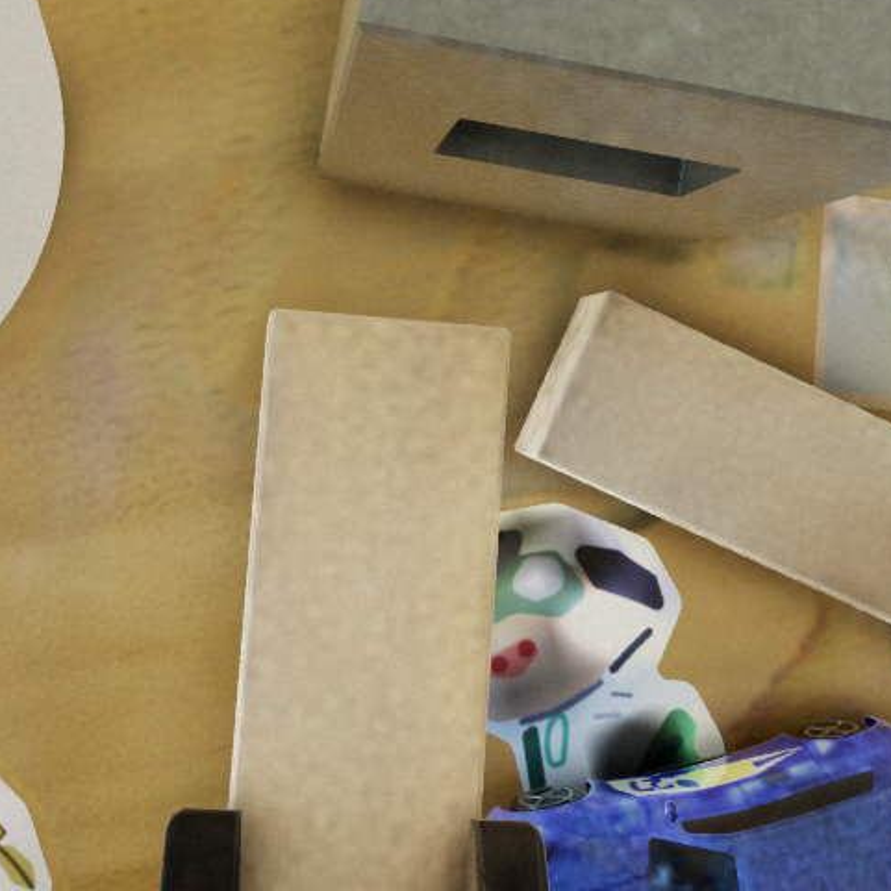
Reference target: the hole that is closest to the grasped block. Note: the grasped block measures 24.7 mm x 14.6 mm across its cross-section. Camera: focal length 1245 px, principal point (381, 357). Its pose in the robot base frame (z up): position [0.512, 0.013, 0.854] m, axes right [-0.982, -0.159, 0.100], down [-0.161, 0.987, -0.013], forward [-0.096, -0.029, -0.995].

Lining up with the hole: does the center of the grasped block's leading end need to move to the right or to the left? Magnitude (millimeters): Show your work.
Leading end at (384, 325), hole at (578, 161)
Gap along the axis ≈ 21.8 mm
Pushed straight in, it lands at (416, 125)
Its miss has a component of 165.5 px to the left
Scale that way ≈ 9.16 px/mm
Offset = 165.5 / 9.16 = 18.1 mm
Final answer: 18.1 mm right
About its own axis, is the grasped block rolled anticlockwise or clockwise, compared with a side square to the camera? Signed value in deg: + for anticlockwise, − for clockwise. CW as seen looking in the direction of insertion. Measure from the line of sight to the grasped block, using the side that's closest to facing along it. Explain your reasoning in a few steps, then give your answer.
Across its leading end, its midline runs from (268, 315) to (497, 334)
Square to the camera, that would run from (269, 317) to (499, 333)
So it's rolled about 6° clockwise
Final answer: -6
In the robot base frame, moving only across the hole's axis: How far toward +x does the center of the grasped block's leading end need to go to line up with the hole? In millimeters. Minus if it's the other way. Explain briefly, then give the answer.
Move to the right ≈ 18.1 mm, along [-0.99, 0.00, 0.16]
Move further from the camera ≈ 6.2 mm, along [-0.16, 0.00, -0.99]
x: 18.1 × -0.99 + 6.2 × -0.16 = -18.9 mm
Final answer: -18.9
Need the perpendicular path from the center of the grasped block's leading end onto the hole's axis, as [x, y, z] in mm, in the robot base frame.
[-18.8, 0.0, -3.2]
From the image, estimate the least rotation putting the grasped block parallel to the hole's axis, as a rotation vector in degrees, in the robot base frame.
[-4, 0, -5]
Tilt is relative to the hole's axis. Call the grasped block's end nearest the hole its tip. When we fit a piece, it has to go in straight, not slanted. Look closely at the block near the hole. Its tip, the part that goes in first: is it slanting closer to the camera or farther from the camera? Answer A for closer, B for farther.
B
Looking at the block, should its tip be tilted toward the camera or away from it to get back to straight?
toward
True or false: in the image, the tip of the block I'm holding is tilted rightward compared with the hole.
False
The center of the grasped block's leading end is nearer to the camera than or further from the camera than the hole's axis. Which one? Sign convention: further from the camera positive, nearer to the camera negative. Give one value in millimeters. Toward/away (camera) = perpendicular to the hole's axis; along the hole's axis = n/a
-6.2
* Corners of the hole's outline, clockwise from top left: (459, 117), (744, 170), (679, 197), (432, 153)
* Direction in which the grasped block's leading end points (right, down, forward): [0.07, -0.99, 0.09]
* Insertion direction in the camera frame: [0.16, -0.99, 0.03]
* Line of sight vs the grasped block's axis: 83 deg
